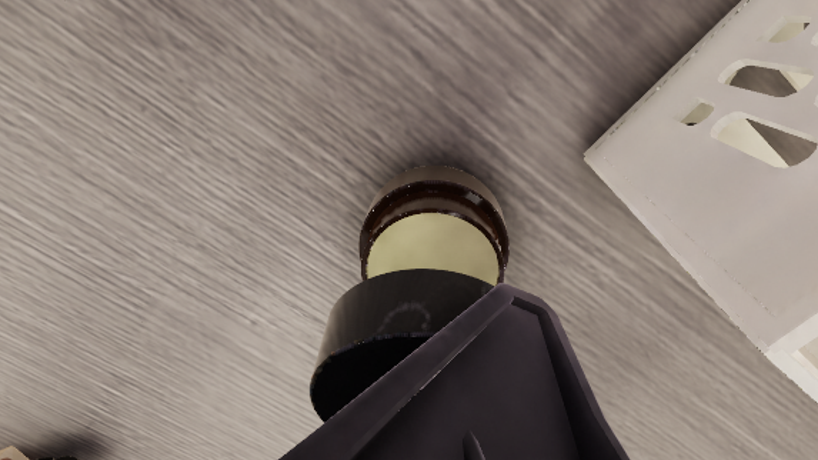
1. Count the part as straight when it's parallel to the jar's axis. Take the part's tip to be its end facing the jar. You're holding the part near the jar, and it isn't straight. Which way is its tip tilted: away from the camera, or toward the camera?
toward
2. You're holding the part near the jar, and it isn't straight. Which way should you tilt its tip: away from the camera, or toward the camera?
away
